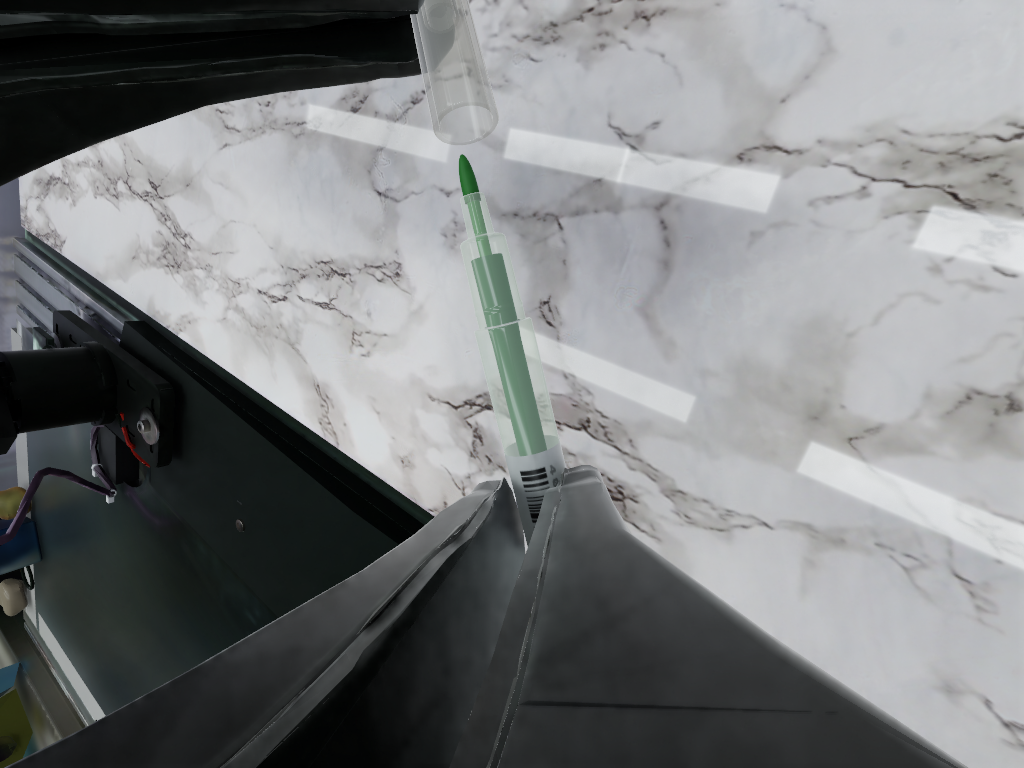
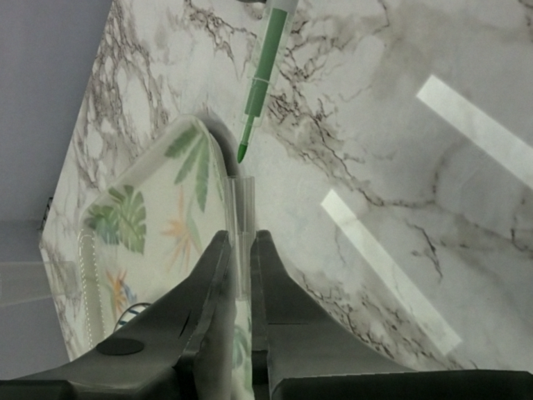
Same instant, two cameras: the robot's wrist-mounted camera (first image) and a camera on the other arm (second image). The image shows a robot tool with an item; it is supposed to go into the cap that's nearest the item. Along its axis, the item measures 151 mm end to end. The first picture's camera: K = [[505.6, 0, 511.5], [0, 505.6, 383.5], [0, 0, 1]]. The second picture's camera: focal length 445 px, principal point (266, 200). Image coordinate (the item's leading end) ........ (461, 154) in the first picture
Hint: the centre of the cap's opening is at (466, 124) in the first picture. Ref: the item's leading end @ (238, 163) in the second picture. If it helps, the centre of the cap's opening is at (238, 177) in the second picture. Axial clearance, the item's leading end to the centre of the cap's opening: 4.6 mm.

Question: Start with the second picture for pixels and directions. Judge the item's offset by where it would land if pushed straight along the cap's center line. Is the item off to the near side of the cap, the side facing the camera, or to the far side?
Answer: near
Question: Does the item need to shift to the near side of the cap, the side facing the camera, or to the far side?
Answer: far
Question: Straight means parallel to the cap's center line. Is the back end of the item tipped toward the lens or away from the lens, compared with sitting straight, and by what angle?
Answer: Away from the lens, 2°
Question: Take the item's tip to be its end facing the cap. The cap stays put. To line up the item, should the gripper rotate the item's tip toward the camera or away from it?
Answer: Rotate the tip 2° away from the camera.
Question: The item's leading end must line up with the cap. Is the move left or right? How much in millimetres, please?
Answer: 0.1 mm left
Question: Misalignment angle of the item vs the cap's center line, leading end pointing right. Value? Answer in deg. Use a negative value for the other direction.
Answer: -17
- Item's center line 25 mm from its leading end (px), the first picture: (499, 312)
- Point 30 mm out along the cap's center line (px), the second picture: (236, 83)
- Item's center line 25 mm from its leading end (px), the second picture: (259, 87)
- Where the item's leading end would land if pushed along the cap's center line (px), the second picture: (239, 177)
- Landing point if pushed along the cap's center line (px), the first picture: (455, 127)
